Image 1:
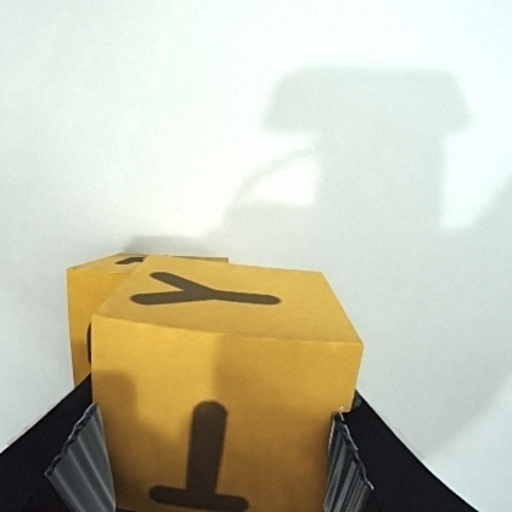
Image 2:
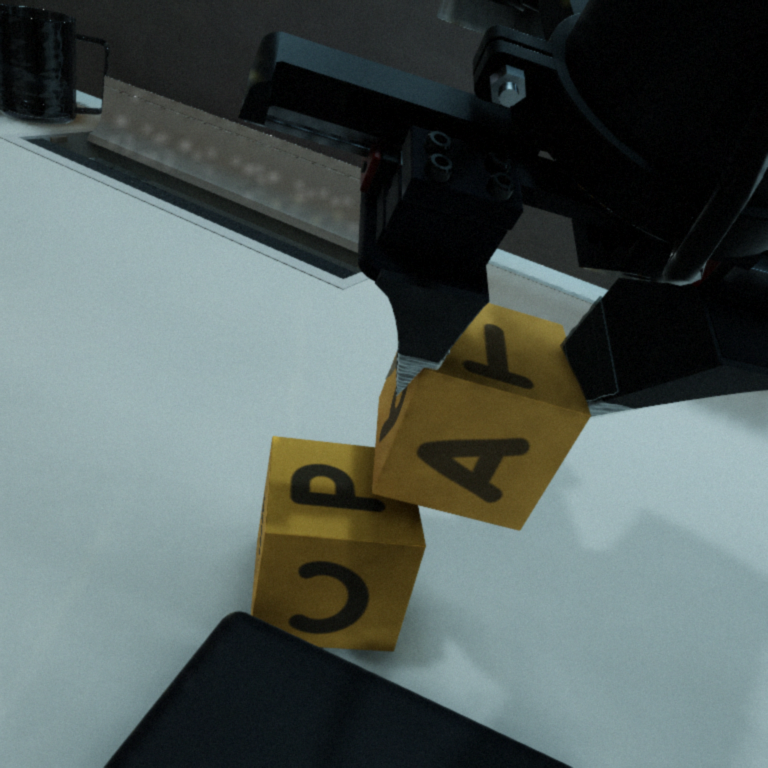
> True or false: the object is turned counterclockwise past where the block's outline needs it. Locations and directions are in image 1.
False
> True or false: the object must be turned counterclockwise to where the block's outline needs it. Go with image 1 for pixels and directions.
True
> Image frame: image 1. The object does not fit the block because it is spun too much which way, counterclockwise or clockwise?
clockwise
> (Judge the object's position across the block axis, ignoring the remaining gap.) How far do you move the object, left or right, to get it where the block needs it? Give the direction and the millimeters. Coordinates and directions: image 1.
33.2 mm left
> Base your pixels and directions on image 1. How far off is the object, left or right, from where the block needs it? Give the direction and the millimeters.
33.2 mm right
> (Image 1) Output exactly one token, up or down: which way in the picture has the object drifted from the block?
up
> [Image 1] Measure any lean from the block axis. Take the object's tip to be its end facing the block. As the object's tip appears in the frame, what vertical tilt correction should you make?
Tip tilted down
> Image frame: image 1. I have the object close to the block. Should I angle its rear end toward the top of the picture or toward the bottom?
Top
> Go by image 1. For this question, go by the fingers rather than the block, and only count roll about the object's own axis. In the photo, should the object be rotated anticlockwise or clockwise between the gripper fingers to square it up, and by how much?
It should be rotated 6° anticlockwise between the fingers.
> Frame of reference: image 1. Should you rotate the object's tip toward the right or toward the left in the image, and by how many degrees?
Toward the right, 6°
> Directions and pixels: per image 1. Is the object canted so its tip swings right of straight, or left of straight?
Left
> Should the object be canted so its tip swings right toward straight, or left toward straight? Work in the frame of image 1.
Right
